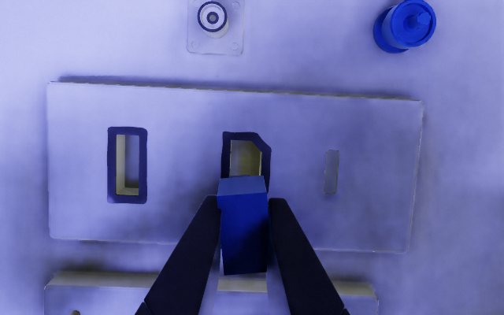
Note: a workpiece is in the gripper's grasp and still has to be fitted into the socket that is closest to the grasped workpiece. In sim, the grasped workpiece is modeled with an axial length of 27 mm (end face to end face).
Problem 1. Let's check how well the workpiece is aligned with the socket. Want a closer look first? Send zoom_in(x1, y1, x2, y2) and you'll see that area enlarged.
zoom_in(150, 110, 340, 300)
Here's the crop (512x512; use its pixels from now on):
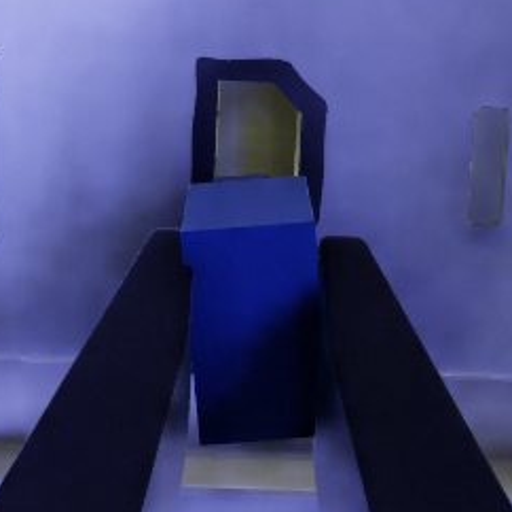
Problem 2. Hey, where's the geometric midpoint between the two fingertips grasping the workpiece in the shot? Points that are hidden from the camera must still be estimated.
(241, 264)
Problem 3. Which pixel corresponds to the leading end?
(253, 244)
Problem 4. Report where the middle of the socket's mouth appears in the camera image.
(257, 160)
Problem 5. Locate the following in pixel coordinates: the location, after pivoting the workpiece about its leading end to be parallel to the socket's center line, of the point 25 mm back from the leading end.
(254, 313)
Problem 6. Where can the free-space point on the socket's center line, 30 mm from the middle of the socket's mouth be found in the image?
(260, 219)
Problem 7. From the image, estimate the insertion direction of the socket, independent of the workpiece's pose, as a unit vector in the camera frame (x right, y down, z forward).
[-0.02, -0.15, 0.99]
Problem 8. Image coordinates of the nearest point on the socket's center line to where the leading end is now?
(257, 169)
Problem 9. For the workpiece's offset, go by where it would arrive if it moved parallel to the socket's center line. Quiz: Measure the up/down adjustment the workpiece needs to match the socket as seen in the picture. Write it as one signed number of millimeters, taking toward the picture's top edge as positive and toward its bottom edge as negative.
+9 mm
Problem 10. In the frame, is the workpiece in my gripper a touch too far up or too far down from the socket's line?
down
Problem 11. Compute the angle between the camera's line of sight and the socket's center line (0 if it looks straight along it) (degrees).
10.3 degrees
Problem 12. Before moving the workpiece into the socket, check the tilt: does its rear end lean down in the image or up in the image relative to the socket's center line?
down
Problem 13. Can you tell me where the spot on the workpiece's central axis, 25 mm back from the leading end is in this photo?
(255, 329)
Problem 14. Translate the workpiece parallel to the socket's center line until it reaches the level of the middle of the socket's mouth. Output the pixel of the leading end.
(253, 233)
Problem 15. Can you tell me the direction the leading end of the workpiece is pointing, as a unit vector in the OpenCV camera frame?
[-0.03, -0.21, 0.98]
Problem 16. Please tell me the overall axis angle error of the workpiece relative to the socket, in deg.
3.5 degrees
